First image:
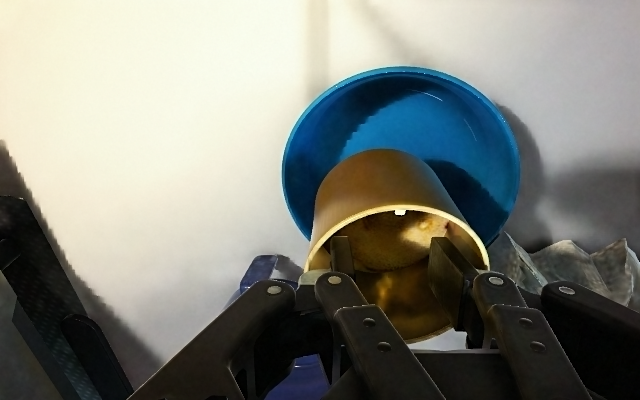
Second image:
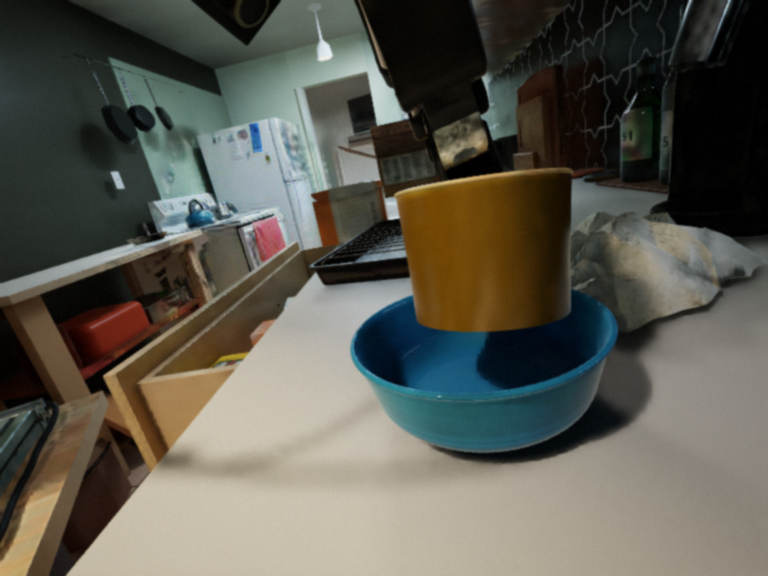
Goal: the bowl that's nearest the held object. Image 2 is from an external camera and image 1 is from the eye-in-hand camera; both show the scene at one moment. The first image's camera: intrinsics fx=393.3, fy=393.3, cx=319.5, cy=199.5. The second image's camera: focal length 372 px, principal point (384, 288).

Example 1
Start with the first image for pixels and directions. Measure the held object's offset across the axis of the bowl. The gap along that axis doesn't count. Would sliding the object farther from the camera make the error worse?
Yes

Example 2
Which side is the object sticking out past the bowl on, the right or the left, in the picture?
left

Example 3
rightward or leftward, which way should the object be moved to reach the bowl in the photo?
rightward

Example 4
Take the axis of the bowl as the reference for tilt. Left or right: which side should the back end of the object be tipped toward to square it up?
Left

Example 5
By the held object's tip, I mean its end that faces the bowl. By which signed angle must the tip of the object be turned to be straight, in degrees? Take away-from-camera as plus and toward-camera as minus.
+3.1°

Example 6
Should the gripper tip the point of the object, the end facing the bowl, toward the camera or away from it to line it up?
Away from it

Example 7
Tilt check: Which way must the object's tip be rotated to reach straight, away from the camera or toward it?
The tip must be rotated 3.1° away from the camera.
